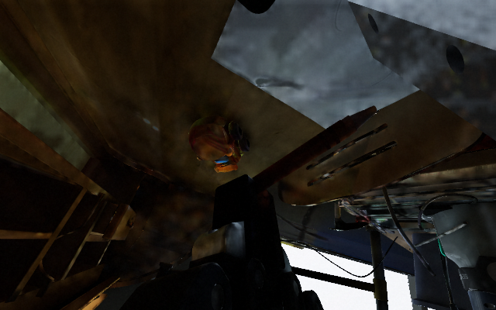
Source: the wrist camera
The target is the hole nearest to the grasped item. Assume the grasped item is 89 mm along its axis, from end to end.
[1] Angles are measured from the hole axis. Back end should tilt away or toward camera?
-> away
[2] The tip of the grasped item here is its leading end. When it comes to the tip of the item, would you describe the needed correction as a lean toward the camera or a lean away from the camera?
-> Toward
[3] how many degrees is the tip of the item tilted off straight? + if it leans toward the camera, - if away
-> -13°
